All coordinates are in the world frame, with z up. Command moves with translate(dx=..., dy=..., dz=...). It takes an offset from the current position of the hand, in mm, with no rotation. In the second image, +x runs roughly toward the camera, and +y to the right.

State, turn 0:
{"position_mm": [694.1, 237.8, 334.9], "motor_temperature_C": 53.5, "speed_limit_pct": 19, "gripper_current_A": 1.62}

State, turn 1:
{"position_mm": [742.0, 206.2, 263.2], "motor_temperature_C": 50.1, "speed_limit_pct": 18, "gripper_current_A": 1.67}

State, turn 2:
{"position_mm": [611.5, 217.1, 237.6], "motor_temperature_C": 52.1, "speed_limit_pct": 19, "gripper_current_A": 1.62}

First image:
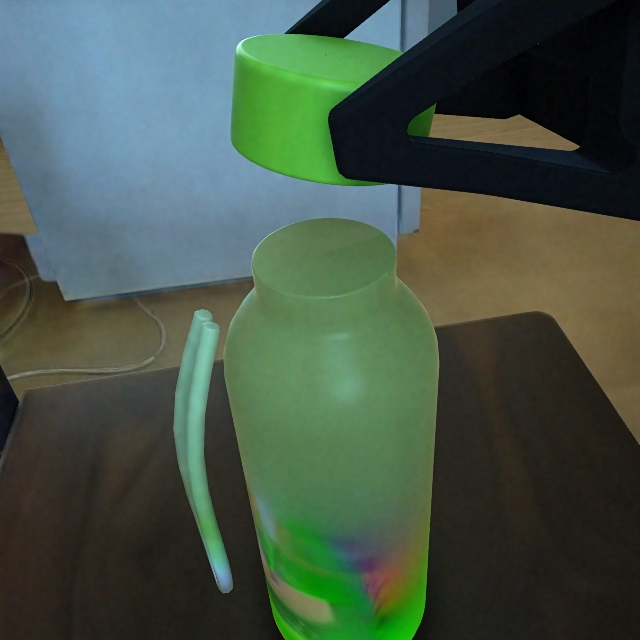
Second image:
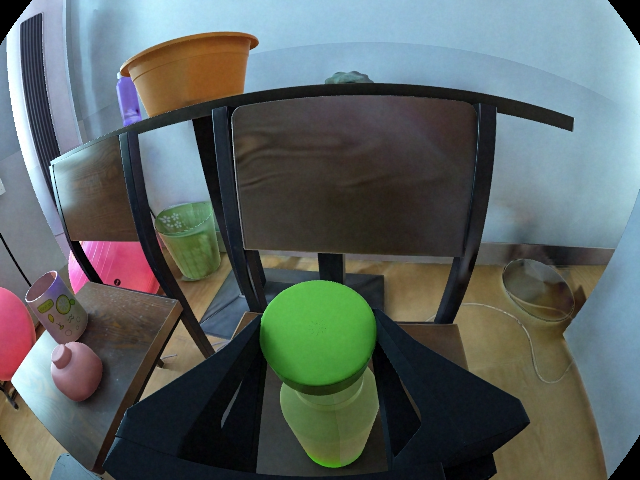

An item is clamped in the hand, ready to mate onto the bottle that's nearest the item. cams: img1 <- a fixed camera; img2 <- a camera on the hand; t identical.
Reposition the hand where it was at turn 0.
translate(dx=82.6, dy=20.7, dz=97.3)
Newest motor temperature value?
52.1 C
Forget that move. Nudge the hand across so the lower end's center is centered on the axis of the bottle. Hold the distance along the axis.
translate(dx=-2.0, dy=2.4, dz=0.0)
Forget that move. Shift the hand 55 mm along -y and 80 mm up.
translate(dx=0.0, dy=-55.0, dz=80.0)
